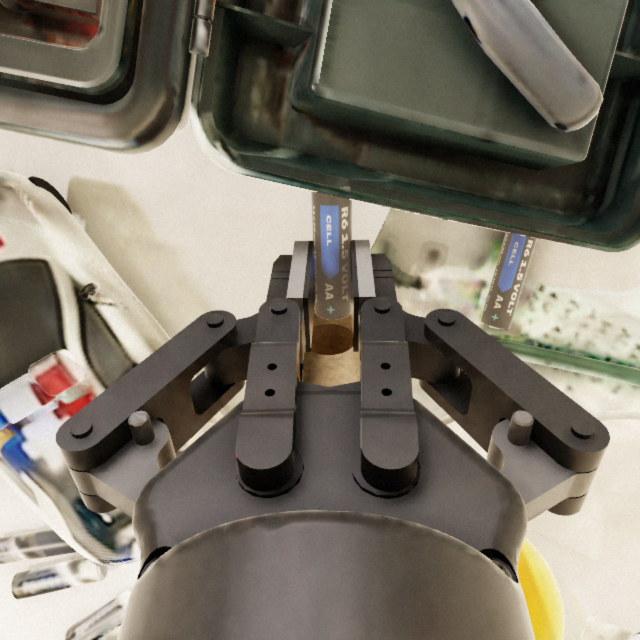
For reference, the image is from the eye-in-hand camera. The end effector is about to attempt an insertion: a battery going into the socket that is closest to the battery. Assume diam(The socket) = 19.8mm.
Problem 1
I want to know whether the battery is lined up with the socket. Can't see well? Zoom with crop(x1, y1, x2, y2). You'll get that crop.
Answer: crop(210, 170, 450, 410)
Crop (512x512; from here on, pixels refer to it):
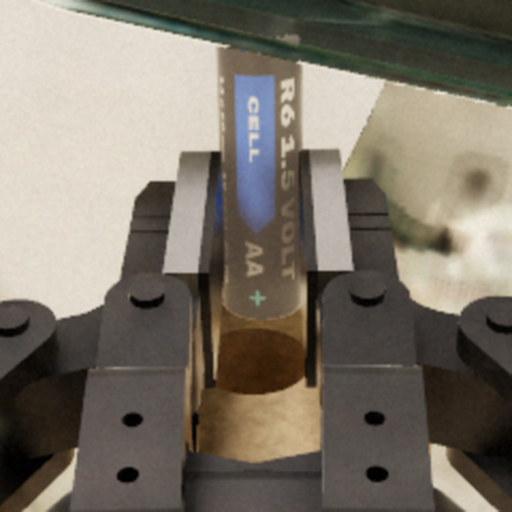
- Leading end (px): (263, 308)
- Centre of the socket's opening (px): (253, 360)
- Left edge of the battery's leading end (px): (223, 309)
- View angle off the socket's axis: 54°
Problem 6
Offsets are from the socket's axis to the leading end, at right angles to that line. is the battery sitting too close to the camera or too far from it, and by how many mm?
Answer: too far from the camera, 8 mm
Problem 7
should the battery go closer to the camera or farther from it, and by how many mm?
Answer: closer to the camera, 8 mm
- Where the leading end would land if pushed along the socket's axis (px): (263, 334)
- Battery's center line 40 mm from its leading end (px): (259, 88)
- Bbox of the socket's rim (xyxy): [197, 328, 310, 394]
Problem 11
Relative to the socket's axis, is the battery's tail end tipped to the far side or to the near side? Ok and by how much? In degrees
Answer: Far side, 7°
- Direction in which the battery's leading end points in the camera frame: [0.02, 0.89, 0.45]
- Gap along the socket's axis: 6 mm
